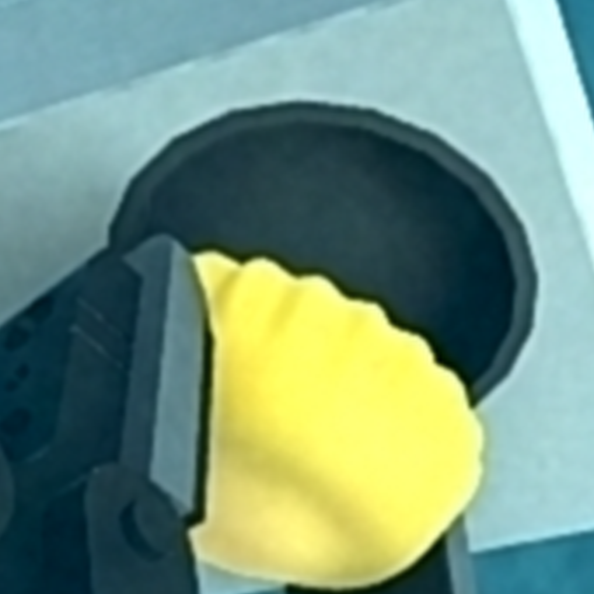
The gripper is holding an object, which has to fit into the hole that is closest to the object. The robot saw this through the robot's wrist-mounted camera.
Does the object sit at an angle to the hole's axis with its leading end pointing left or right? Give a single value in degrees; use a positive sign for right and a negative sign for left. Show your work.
Leading end at (296, 371)
20 mm back along its center line: (227, 522)
If it were straight, that would be at (272, 498)
The difference has a component of 41.8 px left
At about 9.56 px/mm, that's 41.8 / 9.56 = 4.4 mm
Its rear end leans asin(4.4 / 20) = 13° that way, so its leading end points right
So: +13

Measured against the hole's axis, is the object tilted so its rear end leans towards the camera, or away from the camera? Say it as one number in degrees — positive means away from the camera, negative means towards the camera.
+20

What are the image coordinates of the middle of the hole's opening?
(319, 292)

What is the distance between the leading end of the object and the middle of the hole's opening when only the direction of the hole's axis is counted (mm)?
15.0 mm

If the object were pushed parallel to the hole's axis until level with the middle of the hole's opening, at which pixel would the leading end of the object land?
(311, 291)
